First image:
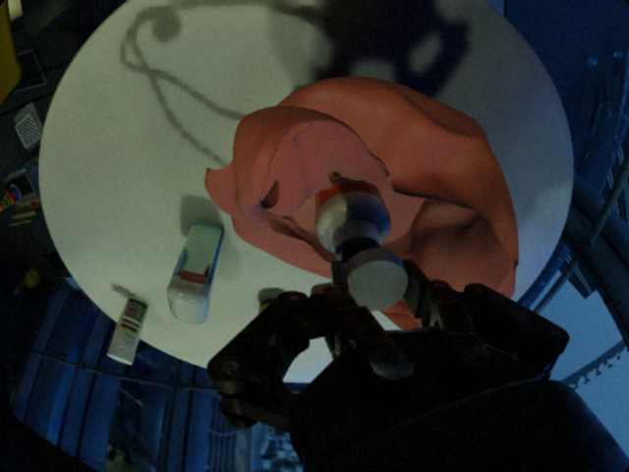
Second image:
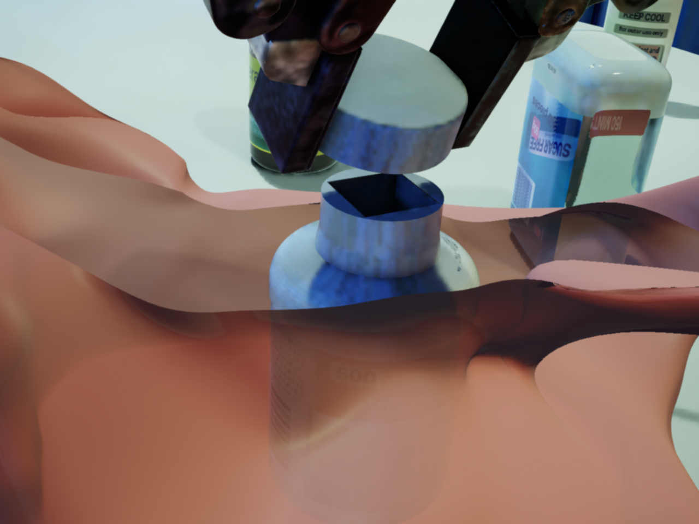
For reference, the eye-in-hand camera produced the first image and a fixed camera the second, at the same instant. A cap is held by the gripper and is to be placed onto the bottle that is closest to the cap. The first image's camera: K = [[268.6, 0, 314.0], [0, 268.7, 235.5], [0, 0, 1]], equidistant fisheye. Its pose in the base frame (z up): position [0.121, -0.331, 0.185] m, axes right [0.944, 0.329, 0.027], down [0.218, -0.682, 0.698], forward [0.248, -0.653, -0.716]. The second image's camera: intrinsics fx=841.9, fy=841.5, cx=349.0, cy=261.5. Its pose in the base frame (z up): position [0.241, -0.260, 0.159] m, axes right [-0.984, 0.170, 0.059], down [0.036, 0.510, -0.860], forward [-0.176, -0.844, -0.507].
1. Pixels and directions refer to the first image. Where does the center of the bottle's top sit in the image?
(358, 253)
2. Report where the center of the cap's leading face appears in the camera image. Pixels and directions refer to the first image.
(372, 275)
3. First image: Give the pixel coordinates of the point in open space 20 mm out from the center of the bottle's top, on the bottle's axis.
(362, 277)
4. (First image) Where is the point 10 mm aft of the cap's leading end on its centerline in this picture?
(375, 285)
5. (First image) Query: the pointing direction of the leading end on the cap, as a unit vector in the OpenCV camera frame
[0.01, -0.48, 0.88]
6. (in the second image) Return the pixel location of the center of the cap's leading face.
(371, 120)
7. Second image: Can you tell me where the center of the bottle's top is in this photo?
(382, 192)
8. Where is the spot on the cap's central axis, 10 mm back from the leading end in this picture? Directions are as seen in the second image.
(382, 84)
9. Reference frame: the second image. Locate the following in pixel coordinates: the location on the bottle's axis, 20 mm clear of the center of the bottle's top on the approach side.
(389, 117)
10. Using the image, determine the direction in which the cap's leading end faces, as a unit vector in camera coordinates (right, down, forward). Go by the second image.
[-0.22, 0.71, 0.67]
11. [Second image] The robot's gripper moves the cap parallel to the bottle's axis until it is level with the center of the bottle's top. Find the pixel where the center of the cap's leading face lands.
(365, 200)
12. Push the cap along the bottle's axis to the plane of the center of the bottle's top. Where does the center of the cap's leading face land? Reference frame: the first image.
(367, 250)
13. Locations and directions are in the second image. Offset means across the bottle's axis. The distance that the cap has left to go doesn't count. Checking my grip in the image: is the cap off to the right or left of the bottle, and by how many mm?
Left, 4.0 mm
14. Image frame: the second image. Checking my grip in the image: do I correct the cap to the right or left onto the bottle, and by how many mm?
Right, 4.0 mm
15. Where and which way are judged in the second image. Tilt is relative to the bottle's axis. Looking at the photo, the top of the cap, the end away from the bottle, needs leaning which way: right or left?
left
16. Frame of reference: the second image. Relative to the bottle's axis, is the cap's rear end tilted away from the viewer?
no
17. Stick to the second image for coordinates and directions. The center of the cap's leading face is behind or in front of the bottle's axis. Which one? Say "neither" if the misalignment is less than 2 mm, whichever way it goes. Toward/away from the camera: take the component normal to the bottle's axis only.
in front
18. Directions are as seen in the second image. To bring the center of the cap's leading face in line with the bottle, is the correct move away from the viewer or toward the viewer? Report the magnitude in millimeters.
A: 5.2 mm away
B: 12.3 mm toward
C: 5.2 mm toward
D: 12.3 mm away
A
